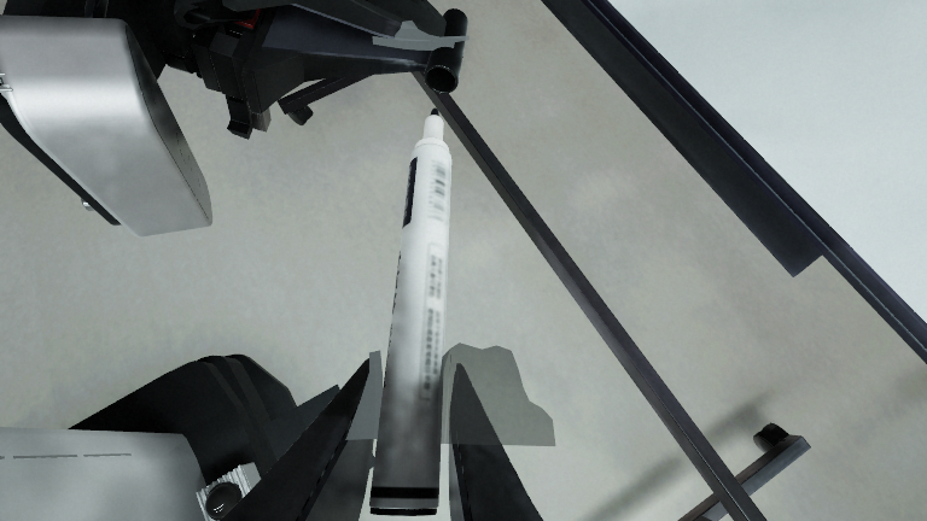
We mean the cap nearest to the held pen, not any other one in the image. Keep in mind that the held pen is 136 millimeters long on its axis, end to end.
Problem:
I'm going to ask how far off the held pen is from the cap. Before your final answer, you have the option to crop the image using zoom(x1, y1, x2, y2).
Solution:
zoom(370, 50, 500, 180)
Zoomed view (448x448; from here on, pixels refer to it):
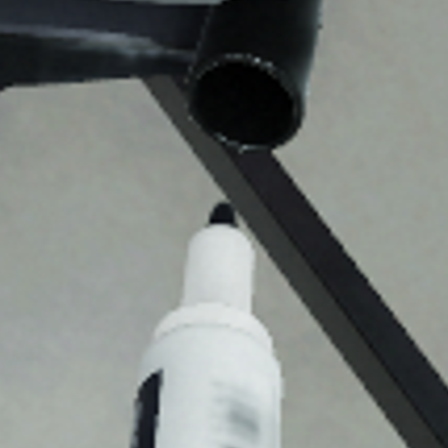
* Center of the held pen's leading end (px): [224, 205]
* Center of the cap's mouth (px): [243, 106]
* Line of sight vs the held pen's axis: 39 degrees
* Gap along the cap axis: 13.6 mm
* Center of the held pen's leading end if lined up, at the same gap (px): [222, 192]
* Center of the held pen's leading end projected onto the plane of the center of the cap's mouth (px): [245, 119]
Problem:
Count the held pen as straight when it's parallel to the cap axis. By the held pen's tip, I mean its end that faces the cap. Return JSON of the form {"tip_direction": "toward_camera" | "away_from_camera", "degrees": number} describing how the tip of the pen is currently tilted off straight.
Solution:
{"tip_direction": "away_from_camera", "degrees": 8}
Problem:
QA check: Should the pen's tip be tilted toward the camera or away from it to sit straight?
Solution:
The tip should be tilted 8° toward the camera.
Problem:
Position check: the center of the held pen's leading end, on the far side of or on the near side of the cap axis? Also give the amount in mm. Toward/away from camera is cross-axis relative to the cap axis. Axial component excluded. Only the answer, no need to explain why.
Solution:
Far side, 1.8 mm
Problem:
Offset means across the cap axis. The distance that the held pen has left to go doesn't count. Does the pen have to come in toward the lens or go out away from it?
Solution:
in
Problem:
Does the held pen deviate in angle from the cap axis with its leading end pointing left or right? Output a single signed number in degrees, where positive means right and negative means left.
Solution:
-6
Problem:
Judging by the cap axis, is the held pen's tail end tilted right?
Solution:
Yes
